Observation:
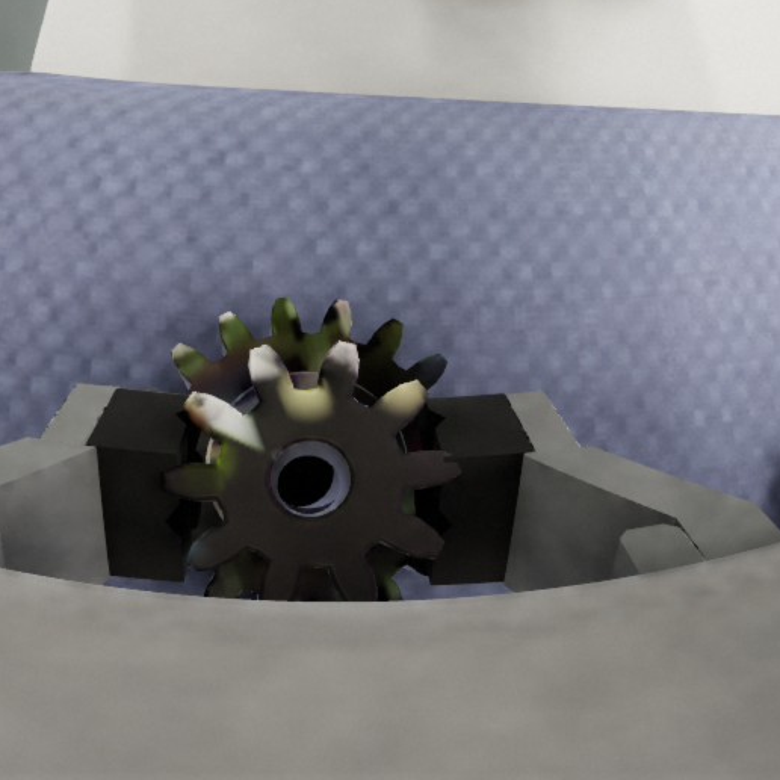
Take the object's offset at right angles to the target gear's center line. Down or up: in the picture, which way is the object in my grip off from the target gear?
down

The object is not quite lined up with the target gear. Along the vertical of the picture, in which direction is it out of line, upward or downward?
Downward

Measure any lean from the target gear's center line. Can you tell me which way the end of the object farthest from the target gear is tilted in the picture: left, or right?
Left

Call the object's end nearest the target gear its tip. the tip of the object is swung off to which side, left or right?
right

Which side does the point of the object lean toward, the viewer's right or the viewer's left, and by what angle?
The viewer's right, 4°
